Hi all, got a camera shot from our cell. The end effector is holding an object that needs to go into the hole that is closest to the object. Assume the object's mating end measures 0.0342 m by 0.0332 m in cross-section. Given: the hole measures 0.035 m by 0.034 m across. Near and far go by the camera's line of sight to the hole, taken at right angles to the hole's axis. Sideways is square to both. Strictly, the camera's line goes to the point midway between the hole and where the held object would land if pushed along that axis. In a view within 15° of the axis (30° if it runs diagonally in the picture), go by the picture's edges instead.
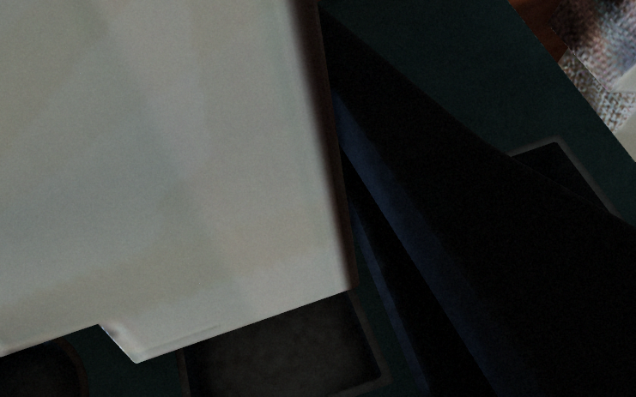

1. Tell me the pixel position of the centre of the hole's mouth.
[265, 322]
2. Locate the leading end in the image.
[223, 233]
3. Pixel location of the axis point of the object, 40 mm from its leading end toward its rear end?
[136, 39]
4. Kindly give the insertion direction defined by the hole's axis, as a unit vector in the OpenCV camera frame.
[0.14, 0.57, 0.81]
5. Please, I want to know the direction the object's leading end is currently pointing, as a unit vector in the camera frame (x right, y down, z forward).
[0.14, 0.57, 0.81]
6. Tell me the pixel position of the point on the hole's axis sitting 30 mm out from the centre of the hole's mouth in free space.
[229, 242]
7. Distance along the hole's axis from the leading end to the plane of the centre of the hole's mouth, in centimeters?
3.0 cm
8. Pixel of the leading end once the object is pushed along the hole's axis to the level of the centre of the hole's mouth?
[261, 314]
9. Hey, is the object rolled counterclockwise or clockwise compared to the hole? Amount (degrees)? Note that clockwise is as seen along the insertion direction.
Clockwise, 0.5°
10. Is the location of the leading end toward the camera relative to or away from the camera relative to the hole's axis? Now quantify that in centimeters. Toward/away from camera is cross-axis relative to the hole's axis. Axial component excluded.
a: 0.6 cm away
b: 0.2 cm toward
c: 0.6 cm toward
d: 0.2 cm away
d
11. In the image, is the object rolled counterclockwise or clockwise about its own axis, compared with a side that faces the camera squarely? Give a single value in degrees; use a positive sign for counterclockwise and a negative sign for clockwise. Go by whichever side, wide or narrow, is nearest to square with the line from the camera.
-7.5
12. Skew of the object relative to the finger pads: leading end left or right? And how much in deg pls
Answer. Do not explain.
Left, 0.3°
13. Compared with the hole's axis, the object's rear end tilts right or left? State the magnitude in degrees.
Right, 0.2°
